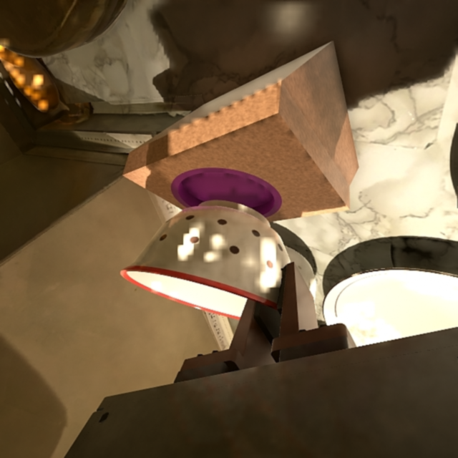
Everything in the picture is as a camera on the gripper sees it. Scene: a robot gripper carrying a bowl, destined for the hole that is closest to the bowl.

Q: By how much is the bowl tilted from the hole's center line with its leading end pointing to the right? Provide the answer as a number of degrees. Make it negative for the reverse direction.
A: 7.4
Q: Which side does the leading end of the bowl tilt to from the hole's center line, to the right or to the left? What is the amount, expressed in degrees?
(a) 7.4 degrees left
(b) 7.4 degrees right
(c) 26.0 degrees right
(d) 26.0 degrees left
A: b
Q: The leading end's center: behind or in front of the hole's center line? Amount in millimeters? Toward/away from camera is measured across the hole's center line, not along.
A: 13.6 mm in front
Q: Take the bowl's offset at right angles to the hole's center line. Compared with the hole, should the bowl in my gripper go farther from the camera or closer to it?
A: It should go farther from the camera.
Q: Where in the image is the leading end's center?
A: (233, 219)
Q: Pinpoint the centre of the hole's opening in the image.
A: (225, 199)
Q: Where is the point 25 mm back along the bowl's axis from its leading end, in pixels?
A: (223, 252)
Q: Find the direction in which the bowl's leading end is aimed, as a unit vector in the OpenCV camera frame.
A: [0.26, -0.89, 0.37]
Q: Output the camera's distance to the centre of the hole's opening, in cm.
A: 23.1 cm
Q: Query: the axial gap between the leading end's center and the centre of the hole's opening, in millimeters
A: 22.4
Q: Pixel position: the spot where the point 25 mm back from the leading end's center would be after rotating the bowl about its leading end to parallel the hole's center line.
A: (228, 253)
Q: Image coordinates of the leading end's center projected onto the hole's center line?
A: (221, 225)
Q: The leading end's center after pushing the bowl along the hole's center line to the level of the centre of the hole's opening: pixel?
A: (237, 192)
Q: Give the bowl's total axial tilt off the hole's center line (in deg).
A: 7.5
